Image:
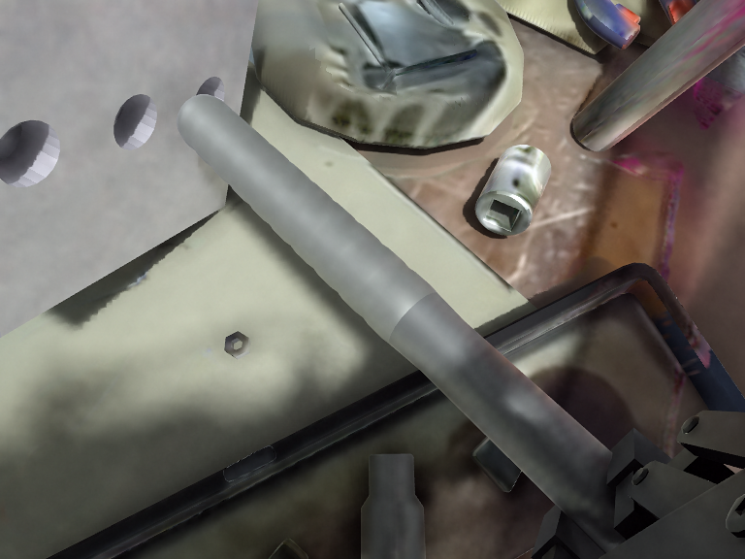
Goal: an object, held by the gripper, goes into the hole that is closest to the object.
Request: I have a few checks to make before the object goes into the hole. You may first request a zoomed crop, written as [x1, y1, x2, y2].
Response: [0, 0, 400, 400]
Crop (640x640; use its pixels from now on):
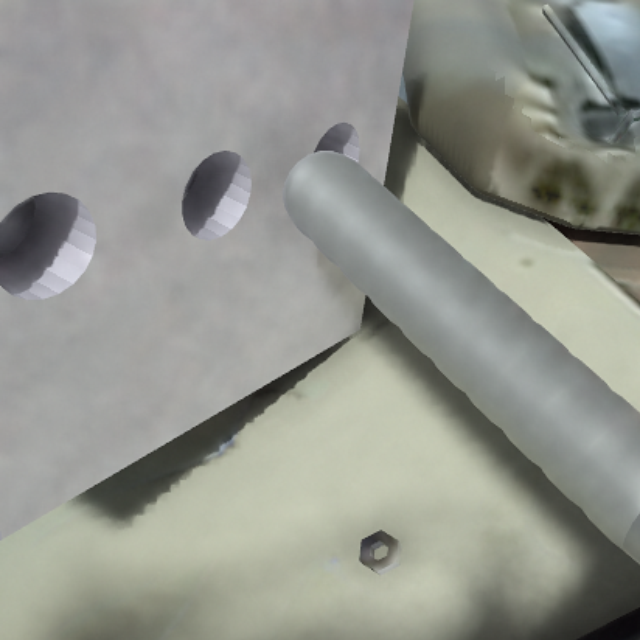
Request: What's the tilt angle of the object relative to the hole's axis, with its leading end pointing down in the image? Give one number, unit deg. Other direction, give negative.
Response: -12.6
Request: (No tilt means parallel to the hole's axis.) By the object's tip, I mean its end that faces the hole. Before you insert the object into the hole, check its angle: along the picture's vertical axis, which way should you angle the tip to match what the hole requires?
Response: Down
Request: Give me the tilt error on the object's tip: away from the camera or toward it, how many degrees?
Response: Away from the camera, 17.8°
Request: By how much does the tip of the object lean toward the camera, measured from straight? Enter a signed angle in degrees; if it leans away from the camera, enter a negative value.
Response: -17.8°
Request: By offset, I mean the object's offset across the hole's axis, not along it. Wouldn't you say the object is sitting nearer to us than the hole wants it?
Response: No
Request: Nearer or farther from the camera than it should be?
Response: farther
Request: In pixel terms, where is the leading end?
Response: [316, 185]
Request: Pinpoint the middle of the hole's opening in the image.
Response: [218, 196]
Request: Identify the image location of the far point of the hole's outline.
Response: [245, 208]
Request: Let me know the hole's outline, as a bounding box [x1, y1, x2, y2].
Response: [181, 150, 251, 239]
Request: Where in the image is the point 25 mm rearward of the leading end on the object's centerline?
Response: [389, 253]
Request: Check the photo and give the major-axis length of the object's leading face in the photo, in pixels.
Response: 81 px
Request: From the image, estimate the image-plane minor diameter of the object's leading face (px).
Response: 67 px
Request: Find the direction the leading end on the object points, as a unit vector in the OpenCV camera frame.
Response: [-0.67, -0.63, 0.39]
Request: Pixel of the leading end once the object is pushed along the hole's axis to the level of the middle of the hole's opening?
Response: [251, 152]
